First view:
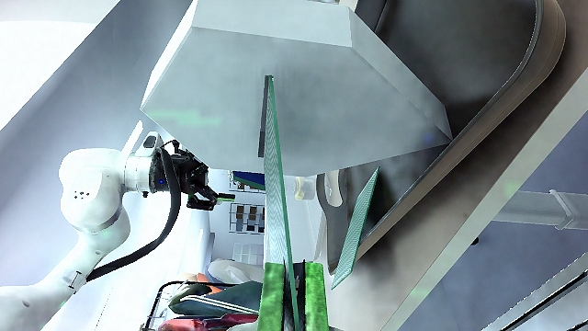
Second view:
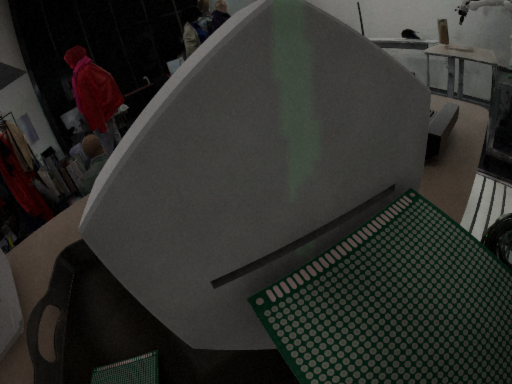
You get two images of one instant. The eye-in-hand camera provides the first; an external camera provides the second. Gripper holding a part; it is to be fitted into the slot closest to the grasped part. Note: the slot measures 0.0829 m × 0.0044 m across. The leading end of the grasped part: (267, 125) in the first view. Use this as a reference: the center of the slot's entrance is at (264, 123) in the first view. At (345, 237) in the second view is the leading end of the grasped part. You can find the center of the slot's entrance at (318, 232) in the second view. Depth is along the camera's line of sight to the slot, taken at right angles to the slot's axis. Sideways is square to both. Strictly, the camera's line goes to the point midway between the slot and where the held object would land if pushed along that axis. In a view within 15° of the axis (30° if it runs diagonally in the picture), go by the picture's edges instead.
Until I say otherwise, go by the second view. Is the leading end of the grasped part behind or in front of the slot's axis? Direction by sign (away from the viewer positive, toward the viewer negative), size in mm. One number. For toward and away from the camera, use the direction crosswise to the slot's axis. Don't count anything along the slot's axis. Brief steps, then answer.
The second view: leading end at (345, 237), slot at (318, 232)
The first view: leading end at (267, 125), slot at (264, 123)
Let g be the gap along the axis, d the offset away from the second view's camera, and s the offset downward in the second view
s ≈ -5.3 mm
In the second view it looks 8.2 mm out along the axis: 0.81 g + 0.59 d + 0.02 s = 8.2
In the first view it looks 1.8 mm across the axis (right is positive): 0.88 d + 0.47 s = 1.8
Solving: g = 6.7 mm, d = 4.9 mm
Answer: 4.9
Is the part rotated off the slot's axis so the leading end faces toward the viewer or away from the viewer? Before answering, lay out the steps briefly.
If it were straight, the part would be seen about 59° from end-on
It's seen about 67° from end-on
Its tail end leans 67 - 59 = 8° away from the viewer, so its leading end points toward the viewer
Answer: toward
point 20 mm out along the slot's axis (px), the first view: (262, 149)
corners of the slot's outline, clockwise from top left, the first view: (265, 75), (273, 76), (263, 157), (257, 157)
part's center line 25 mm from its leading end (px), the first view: (270, 159)
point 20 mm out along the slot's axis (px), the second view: (354, 268)
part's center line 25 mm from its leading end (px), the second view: (394, 286)
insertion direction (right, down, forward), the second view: [-0.39, -0.46, 0.80]
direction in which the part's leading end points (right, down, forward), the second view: [-0.47, -0.54, 0.70]
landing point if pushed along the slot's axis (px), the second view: (334, 227)
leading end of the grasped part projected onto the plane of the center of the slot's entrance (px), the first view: (267, 116)
